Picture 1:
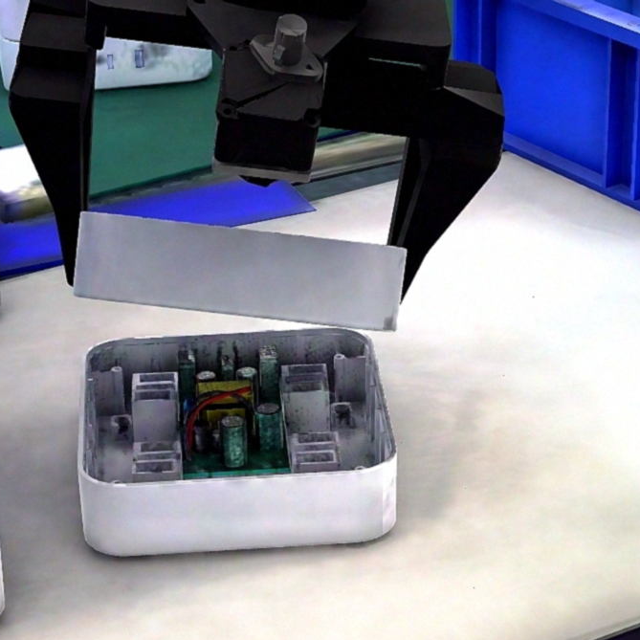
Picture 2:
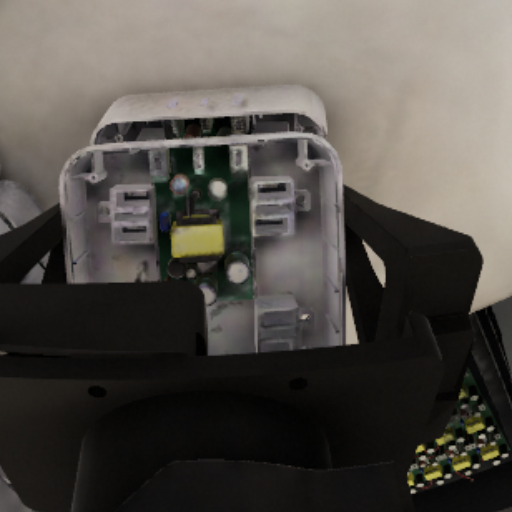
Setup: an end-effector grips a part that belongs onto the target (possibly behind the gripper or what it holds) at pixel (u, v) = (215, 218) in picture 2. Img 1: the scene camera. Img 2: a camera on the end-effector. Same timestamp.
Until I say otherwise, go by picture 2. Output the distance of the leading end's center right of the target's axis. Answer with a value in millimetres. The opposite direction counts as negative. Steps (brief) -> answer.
Leading end at [206, 264], target at [215, 218]
Gap along the axis ≈ 29.9 mm
Pushed straight on, it lands at [217, 217]
Its miss has a component of 1.9 px right
Scale that way ≈ 2.45 px/mm
Offset = 1.9 / 2.45 = 0.8 mm
Final answer: 0.8
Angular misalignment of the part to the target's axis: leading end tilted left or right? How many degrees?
Left, 2°
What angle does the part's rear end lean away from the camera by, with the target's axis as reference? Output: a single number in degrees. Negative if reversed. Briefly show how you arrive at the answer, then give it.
Leading end at [206, 264]
20 mm back along its center line: [205, 278]
If it were straight, that would be at [198, 300]
The difference has a component of 19.4 px closer to the camera
At about 2.12 px/mm, that's 19.4 / 2.12 = 9.2 mm
Its rear end leans asin(9.2 / 20) = 27° that way, so its leading end points farther from the camera
Final answer: -27
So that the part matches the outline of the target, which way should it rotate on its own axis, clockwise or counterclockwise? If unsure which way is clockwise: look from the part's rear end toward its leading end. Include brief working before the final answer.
Across its leading end, its midline runs from [83, 268] to [331, 255]
Matched to the target, that would run from [83, 272] to [331, 251]
So it's rolled about 2° clockwise
Final answer: Counterclockwise
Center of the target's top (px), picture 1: [232, 401]
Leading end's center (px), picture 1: [231, 313]
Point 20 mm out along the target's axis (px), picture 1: [229, 342]
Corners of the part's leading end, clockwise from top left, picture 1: [70, 296], [82, 295], [370, 327], [401, 333]
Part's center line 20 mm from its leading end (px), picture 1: [238, 247]
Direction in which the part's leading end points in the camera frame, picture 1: [-0.11, 0.99, 0.02]
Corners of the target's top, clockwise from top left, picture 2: [82, 119], [327, 105], [332, 300], [127, 301]
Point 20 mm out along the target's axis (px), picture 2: [208, 248]
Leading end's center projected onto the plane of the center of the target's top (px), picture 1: [235, 400]
